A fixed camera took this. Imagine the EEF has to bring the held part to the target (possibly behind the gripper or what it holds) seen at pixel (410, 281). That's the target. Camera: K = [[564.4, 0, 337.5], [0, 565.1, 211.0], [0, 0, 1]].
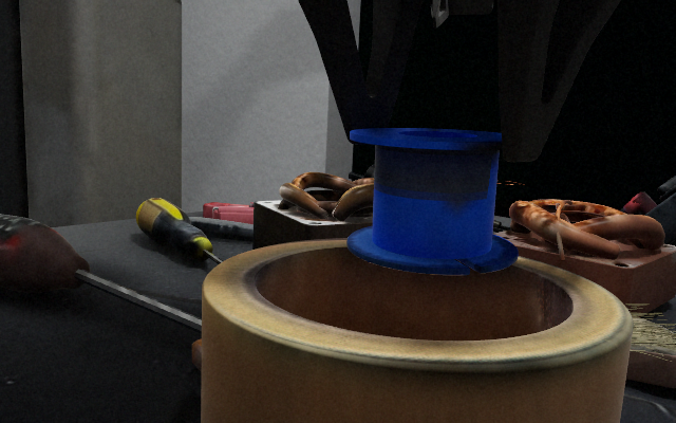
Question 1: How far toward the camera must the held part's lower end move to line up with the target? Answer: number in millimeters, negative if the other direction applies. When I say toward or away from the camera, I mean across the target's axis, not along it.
24
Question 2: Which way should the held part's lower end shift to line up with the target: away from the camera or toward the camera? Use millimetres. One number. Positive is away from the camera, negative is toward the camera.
-24
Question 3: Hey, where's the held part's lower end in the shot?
(430, 248)
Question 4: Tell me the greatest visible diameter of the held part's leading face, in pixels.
171 px
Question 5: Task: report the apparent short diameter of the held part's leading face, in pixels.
46 px
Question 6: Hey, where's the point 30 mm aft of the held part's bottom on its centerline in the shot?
(436, 148)
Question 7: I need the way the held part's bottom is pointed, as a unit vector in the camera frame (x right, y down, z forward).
[-0.03, 0.98, 0.21]
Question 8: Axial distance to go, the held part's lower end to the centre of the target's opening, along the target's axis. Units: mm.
4 mm
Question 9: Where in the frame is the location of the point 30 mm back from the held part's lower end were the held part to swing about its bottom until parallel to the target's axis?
(438, 147)
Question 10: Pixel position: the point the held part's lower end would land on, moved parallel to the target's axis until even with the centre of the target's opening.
(429, 260)
